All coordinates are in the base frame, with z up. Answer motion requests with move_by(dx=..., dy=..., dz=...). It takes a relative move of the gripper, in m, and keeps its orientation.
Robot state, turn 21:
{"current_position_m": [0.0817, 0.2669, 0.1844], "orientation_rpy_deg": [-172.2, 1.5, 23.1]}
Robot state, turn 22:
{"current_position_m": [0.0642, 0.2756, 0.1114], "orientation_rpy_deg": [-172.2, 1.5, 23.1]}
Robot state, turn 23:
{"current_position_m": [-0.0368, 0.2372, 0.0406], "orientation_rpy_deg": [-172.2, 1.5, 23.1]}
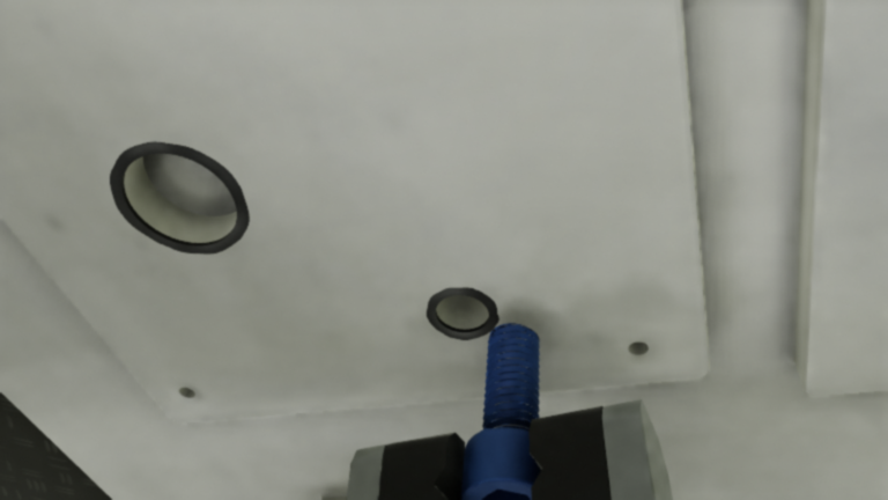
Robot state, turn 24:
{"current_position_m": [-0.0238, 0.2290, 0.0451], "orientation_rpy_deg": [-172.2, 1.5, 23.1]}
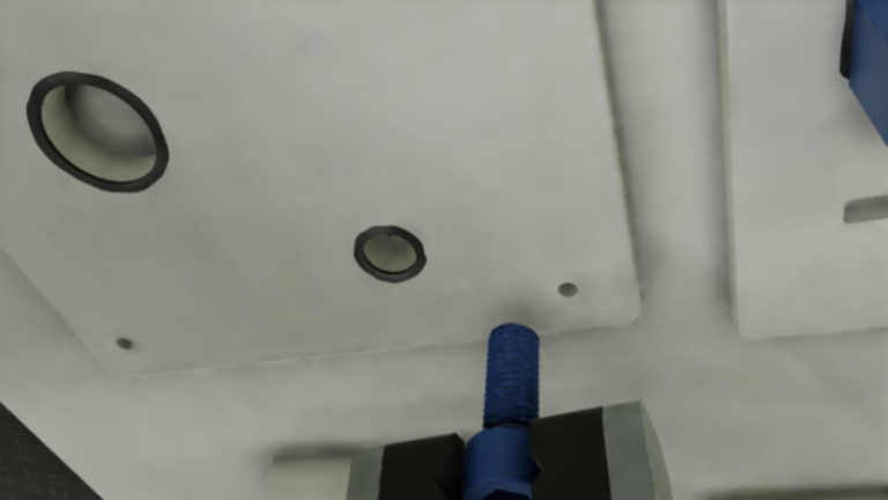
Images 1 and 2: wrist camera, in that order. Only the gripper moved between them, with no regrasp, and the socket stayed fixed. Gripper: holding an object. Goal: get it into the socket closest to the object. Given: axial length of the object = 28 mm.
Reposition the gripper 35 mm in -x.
move_by(dx=-0.0350, dy=0.0000, dz=0.0000)
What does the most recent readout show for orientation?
[-172.2, 1.5, 23.1]
